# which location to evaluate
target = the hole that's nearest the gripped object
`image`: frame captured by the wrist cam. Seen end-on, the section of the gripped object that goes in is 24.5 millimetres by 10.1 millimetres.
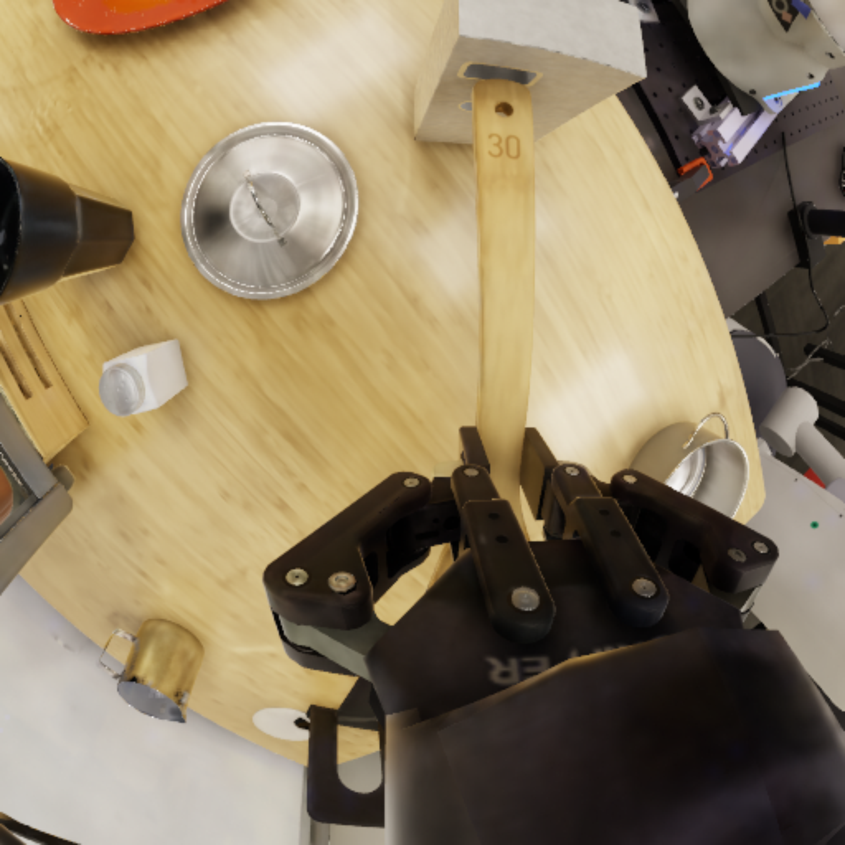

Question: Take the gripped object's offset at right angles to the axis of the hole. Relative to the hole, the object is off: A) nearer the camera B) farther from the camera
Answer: B
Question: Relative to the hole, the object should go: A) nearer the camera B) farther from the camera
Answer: A
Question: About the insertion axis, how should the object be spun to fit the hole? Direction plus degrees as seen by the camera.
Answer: CW 6.7°
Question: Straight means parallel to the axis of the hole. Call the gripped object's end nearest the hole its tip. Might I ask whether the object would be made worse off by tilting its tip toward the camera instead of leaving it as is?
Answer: No
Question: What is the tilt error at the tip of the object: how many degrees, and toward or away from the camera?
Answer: 8.4° away from the camera
